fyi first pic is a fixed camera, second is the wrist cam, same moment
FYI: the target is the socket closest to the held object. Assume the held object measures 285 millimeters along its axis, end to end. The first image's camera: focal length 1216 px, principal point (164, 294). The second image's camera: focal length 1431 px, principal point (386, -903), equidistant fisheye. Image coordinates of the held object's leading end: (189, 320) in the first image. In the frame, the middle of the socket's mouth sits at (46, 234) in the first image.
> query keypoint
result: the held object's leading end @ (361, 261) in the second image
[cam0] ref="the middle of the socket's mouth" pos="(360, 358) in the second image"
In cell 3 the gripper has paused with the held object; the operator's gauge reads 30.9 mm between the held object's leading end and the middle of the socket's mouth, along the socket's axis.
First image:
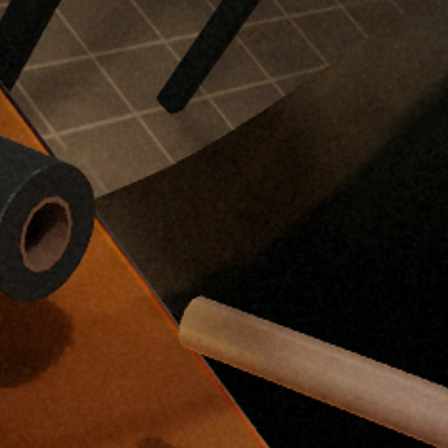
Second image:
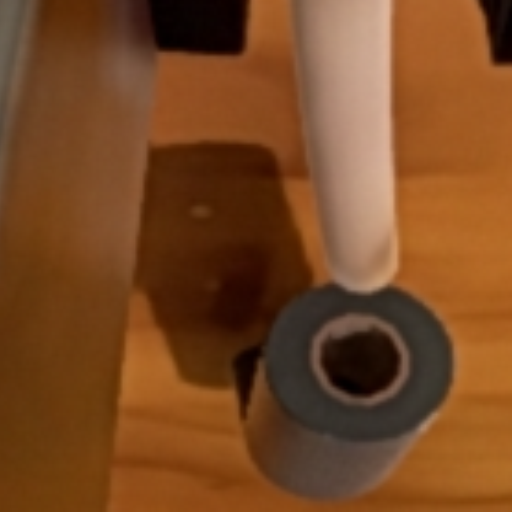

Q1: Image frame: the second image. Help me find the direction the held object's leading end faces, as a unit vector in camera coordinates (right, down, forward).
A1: [0.01, 0.90, 0.43]

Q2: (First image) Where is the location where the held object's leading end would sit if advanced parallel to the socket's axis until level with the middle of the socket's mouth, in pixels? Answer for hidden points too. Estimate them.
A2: (55, 257)

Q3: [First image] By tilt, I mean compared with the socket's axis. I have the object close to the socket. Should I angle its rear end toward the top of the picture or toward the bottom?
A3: Bottom

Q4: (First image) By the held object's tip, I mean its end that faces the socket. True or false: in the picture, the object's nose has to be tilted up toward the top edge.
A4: True

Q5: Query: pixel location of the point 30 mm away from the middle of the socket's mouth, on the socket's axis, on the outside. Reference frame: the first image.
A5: (178, 295)

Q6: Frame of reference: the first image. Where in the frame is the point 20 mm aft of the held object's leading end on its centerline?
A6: (297, 359)

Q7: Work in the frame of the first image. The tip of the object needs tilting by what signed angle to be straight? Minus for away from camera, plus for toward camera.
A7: -7°

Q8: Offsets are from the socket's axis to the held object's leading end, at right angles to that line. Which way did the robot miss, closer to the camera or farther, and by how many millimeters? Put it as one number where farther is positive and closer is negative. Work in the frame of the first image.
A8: +5.2 mm

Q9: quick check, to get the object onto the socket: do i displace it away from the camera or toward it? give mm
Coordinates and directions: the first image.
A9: toward the camera, 5.2 mm

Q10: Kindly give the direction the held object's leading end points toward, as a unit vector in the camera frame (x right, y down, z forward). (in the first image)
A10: [-0.85, -0.30, 0.42]

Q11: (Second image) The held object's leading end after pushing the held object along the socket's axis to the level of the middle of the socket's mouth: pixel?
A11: (336, 326)

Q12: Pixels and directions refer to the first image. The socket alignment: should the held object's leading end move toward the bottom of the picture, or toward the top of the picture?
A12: Up

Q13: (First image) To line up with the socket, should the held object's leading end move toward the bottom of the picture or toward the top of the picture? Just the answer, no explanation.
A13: Up

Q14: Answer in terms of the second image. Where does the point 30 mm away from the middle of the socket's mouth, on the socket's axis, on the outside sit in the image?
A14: (388, 300)

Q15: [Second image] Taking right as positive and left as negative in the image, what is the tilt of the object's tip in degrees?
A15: 7°

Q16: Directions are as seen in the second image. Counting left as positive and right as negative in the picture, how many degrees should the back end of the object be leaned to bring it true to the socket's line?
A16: -7°

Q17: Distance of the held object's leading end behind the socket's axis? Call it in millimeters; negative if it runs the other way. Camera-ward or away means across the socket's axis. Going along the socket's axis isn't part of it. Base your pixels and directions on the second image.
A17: 3.7

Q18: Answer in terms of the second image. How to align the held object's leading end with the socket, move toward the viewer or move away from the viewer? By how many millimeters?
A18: Toward, 3.7 mm

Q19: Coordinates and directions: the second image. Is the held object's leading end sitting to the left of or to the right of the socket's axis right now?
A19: Left
